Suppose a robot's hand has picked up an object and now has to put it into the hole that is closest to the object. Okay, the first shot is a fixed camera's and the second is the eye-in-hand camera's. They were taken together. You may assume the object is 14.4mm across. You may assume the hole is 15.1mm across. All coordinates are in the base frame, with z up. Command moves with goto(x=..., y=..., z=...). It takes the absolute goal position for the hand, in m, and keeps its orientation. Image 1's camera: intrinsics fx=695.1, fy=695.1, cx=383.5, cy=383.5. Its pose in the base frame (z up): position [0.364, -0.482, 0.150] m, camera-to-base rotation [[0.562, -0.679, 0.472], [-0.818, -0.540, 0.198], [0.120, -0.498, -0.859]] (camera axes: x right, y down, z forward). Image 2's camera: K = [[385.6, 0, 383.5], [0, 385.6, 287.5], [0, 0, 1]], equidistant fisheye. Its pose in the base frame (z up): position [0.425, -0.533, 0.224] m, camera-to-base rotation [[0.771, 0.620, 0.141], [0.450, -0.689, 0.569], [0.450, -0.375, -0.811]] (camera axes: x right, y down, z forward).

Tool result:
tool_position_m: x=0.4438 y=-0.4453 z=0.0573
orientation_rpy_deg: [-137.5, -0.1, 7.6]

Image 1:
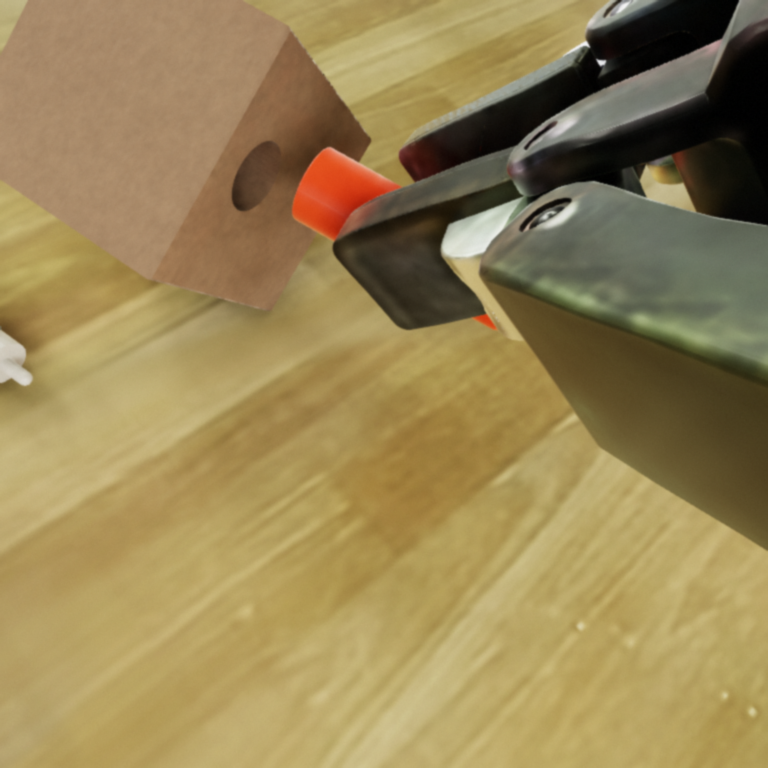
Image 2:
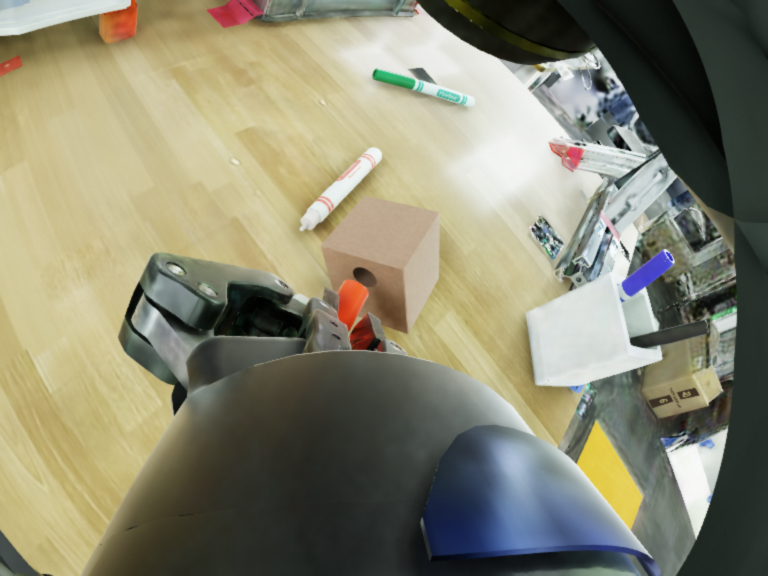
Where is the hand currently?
x=0.4438 y=-0.4453 z=0.0573
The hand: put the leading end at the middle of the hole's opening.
goto(x=0.4452, y=-0.4308, z=0.0487)
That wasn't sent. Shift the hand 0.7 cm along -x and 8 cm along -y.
goto(x=0.4368, y=-0.5253, z=0.0573)
